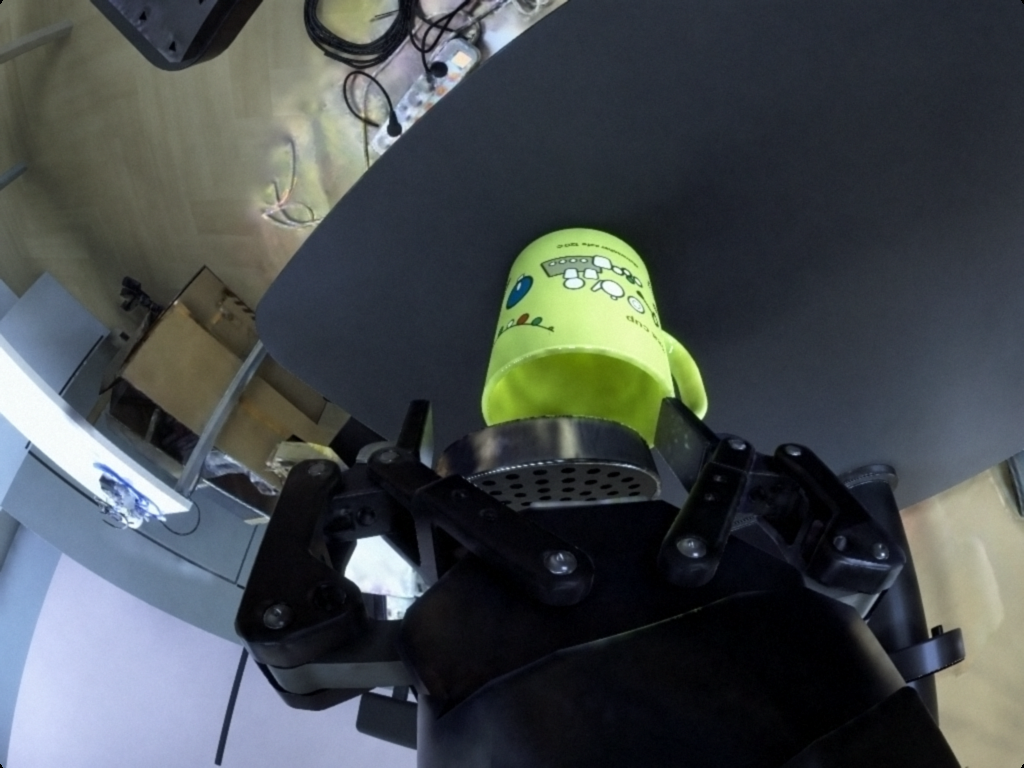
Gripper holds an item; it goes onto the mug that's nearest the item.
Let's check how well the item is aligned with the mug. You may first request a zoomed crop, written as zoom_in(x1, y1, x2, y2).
zoom_in(360, 190, 780, 610)
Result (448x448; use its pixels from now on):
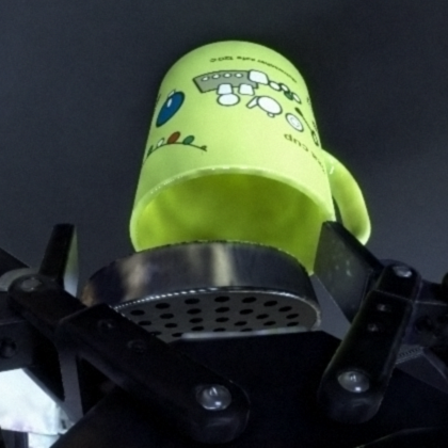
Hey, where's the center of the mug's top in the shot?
(233, 243)
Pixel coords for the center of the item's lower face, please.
(195, 295)
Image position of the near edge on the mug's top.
(239, 166)
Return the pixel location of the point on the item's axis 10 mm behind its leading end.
(197, 319)
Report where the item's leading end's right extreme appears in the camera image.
(306, 282)
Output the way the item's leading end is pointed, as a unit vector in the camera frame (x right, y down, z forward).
[-0.06, -0.83, 0.56]
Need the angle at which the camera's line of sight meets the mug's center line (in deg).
52
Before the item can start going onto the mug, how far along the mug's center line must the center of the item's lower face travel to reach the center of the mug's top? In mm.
25.7 mm
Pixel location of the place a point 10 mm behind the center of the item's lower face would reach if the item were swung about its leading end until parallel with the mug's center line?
(193, 318)
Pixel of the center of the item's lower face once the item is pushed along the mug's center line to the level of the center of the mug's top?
(199, 241)
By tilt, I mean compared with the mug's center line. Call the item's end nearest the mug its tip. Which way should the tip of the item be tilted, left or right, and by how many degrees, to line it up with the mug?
Right, 9 degrees
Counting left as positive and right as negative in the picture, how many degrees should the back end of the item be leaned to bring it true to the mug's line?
9°
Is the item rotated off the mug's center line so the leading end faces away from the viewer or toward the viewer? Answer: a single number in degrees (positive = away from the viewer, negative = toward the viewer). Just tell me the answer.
-8
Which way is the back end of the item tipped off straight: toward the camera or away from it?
The back end is tipped away from the camera.
